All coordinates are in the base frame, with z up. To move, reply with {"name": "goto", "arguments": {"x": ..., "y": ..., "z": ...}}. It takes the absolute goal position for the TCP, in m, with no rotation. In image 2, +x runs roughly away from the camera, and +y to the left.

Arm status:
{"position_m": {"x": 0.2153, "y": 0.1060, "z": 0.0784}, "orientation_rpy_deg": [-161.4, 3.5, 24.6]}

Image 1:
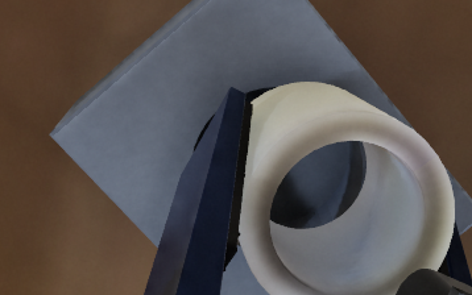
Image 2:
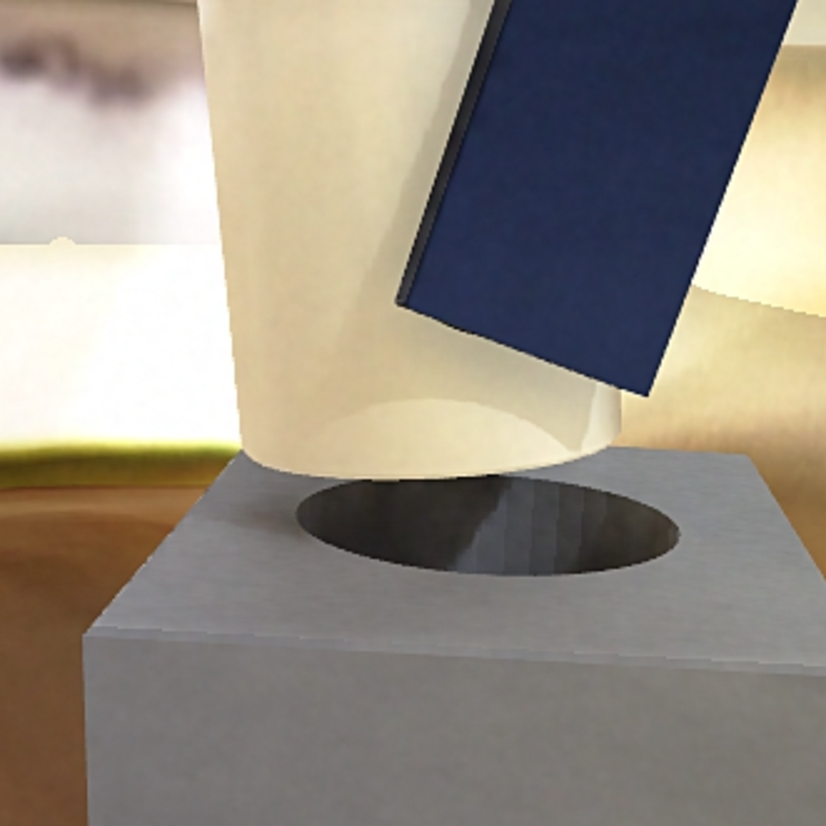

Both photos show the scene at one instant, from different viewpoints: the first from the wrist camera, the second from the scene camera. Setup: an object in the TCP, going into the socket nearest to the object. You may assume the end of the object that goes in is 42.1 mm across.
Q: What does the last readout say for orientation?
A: [-161.4, 3.5, 24.6]
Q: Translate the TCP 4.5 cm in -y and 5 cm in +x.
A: {"name": "goto", "arguments": {"x": 0.2653, "y": 0.0610, "z": 0.0784}}
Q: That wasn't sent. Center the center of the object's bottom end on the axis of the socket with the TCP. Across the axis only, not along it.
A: {"name": "goto", "arguments": {"x": 0.2139, "y": 0.0992, "z": 0.0784}}
